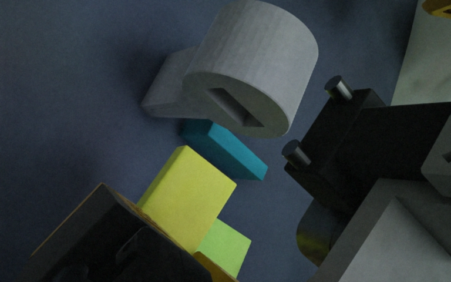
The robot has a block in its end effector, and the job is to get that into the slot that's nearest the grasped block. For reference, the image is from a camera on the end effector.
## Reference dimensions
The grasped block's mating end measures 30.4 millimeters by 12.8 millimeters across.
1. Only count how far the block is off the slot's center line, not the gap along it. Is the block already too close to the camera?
Yes
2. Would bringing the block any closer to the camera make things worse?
Yes
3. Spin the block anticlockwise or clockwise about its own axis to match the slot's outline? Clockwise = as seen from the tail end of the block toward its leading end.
Clockwise
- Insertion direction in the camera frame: [0.39, -0.85, 0.35]
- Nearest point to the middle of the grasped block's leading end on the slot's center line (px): (207, 166)
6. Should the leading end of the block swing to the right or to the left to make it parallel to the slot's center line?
Left
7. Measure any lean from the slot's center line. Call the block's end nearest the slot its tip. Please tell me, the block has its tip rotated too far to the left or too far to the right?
Too far to the right.
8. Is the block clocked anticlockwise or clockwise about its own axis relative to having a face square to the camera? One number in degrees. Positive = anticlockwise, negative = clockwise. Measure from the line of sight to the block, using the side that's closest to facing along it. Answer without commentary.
-16
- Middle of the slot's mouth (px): (233, 108)
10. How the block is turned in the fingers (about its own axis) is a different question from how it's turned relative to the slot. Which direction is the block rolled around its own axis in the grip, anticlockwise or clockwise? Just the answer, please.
Anticlockwise
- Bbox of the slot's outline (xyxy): [202, 87, 263, 127]
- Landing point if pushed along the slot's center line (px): (234, 106)
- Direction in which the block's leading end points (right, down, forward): [0.52, -0.78, 0.34]
